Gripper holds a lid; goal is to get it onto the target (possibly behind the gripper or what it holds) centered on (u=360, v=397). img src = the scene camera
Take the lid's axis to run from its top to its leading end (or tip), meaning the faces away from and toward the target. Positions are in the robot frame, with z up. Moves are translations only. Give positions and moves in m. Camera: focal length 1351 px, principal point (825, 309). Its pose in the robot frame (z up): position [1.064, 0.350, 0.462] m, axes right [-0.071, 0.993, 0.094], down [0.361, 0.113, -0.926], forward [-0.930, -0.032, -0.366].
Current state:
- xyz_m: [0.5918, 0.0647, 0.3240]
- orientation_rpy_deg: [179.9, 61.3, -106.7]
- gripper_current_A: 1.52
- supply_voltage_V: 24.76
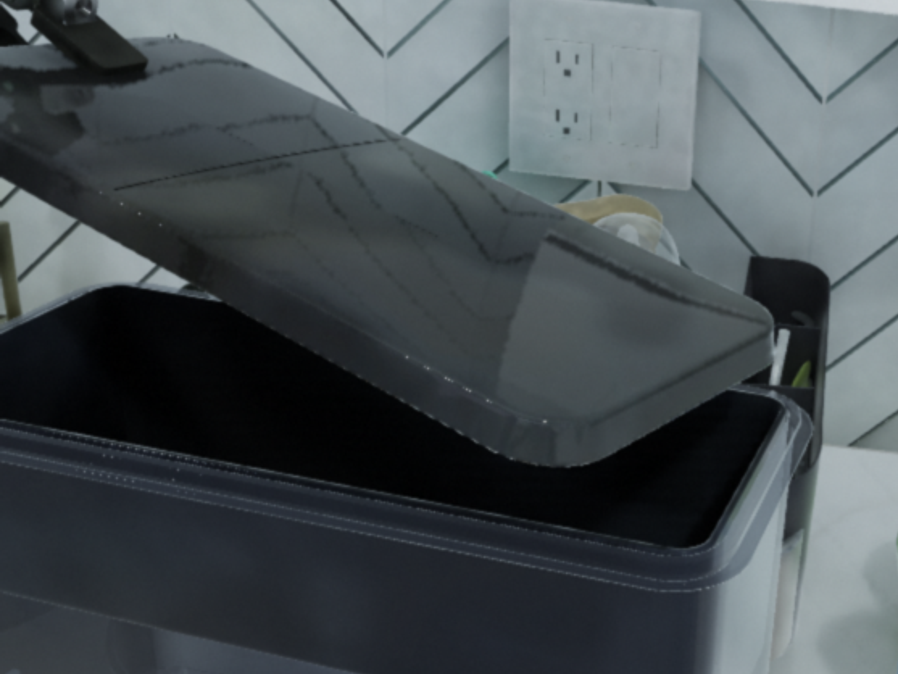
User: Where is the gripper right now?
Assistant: [0.5918, 0.0647, 0.3240]

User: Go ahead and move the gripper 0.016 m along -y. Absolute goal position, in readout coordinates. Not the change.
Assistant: [0.5918, 0.0487, 0.3240]
